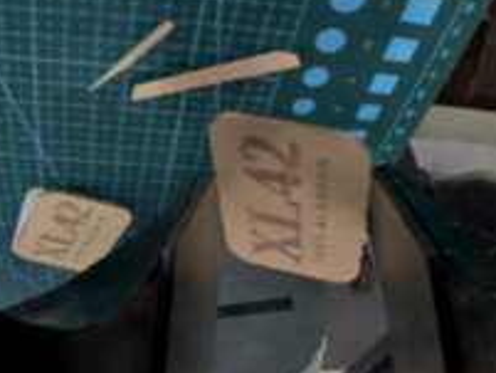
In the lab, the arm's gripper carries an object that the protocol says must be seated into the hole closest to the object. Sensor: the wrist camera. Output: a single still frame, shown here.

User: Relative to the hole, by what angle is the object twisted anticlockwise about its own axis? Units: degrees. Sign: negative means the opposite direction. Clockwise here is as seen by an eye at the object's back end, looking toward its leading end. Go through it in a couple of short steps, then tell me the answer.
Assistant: Across its leading end, its midline runs from (239, 257) to (347, 282)
Matched to the hole, that would run from (236, 276) to (347, 262)
So it's rolled about 25° clockwise
=> -25
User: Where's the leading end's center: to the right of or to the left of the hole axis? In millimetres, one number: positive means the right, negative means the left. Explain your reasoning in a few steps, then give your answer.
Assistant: Leading end at (292, 269), hole at (232, 310)
Gap along the axis ≈ 34.8 mm
Pushed straight in, it lands at (292, 314)
Its miss has a component of 58.8 px to the right
Scale that way ≈ 2.84 px/mm
Offset = 58.8 / 2.84 = 20.7 mm
=> +20.7
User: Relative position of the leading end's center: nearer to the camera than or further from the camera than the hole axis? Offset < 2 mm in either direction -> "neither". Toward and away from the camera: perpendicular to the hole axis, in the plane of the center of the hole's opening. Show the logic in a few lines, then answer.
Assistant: Leading end at (292, 269), hole at (232, 310)
Gap along the axis ≈ 34.8 mm
Pushed straight in, it lands at (292, 314)
Its miss has a component of 10.6 px nearer to the camera
Scale that way ≈ 2.57 px/mm
Offset = 10.6 / 2.57 = 4.1 mm
=> nearer
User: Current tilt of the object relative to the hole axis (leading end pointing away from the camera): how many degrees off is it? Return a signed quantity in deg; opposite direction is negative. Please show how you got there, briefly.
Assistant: If it were straight, the object would be seen about 27° from end-on
It's seen about 34° from end-on
Its back end leans 34 - 27 = 7° further from the camera, so its leading end points nearer to the camera
=> -7
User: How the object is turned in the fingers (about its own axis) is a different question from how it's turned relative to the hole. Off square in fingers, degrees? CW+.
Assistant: +19°
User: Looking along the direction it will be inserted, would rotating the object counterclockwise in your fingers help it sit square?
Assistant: Yes
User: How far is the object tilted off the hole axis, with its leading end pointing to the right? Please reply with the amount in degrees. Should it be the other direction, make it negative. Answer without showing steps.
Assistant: 0
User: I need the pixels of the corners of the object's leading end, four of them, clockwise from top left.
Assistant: (240, 255), (347, 279), (346, 284), (238, 259)
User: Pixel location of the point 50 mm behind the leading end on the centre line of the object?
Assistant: (288, 151)
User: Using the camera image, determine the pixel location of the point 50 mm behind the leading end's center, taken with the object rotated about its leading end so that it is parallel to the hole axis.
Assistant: (292, 170)
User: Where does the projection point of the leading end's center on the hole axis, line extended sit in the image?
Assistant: (223, 265)
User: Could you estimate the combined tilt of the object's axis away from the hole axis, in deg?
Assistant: 7°
